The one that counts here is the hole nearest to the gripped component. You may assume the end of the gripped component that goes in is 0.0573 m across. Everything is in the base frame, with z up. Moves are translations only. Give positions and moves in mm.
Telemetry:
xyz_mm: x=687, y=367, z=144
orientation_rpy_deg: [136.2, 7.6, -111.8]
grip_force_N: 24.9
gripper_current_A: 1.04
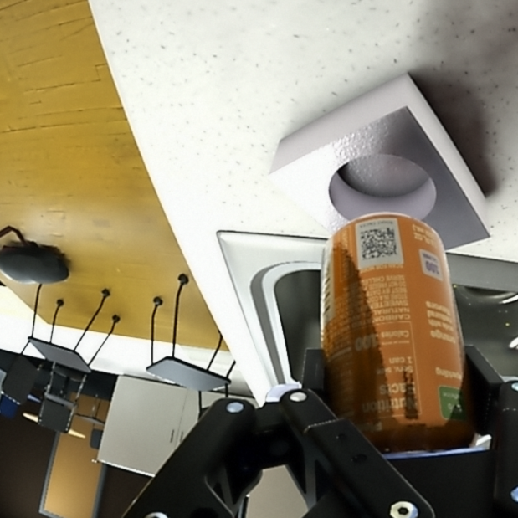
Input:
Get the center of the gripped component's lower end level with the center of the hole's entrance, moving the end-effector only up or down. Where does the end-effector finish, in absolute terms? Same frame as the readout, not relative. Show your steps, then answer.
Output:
Now at x=687, y=367, z=144
Move by x=0, y=0, z=-45
x: 687 + 0 = 687
y: 367 + 0 = 367
z: 144 - 45 = 99
Final answer: x=687, y=367, z=99
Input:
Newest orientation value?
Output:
[136.2, 7.6, -111.8]
